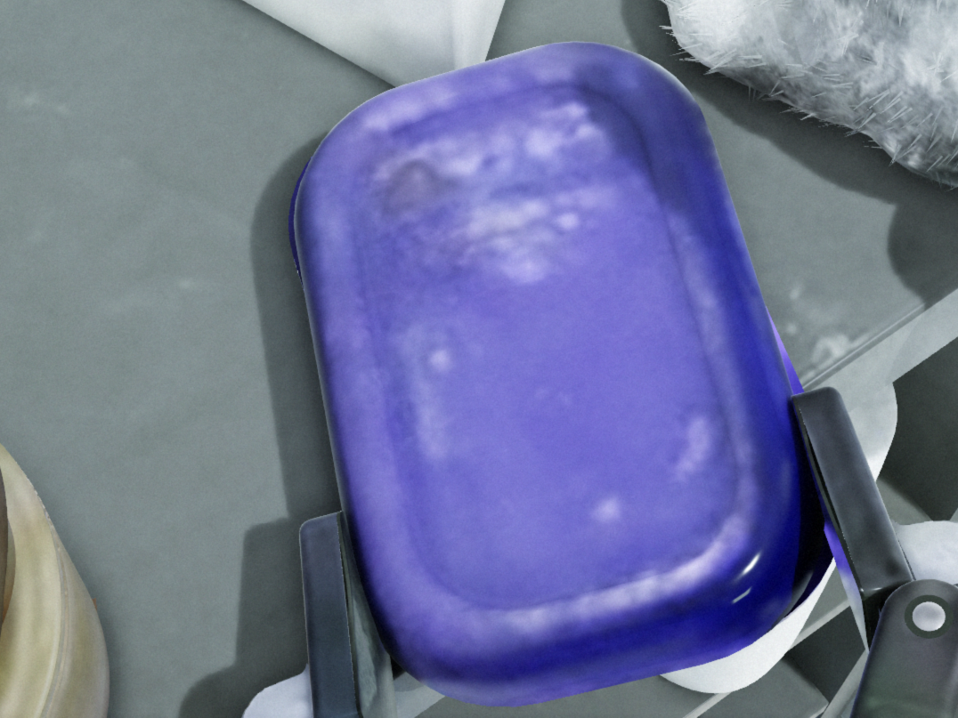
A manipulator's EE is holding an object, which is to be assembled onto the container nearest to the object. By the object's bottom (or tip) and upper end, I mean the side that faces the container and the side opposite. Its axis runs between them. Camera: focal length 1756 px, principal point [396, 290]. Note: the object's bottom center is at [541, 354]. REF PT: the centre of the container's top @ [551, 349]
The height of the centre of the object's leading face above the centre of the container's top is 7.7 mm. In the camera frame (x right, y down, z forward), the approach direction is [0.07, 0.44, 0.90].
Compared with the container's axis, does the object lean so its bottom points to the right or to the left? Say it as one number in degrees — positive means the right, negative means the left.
+10
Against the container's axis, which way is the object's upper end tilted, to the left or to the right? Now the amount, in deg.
Left, 10°
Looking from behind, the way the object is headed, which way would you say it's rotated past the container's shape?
Clockwise.
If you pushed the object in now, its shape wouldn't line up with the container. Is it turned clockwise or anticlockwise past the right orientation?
It's turned clockwise past it.
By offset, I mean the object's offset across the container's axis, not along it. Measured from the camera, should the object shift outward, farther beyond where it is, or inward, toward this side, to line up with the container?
Outward
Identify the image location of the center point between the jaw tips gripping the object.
[564, 447]
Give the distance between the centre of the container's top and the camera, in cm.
29.2 cm
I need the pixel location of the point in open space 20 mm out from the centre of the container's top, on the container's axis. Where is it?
[552, 297]
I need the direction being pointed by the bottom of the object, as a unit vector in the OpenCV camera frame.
[0.24, 0.43, 0.87]
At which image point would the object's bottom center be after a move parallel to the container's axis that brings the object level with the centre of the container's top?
[540, 373]
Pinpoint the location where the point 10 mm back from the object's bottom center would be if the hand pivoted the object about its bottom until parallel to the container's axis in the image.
[541, 328]
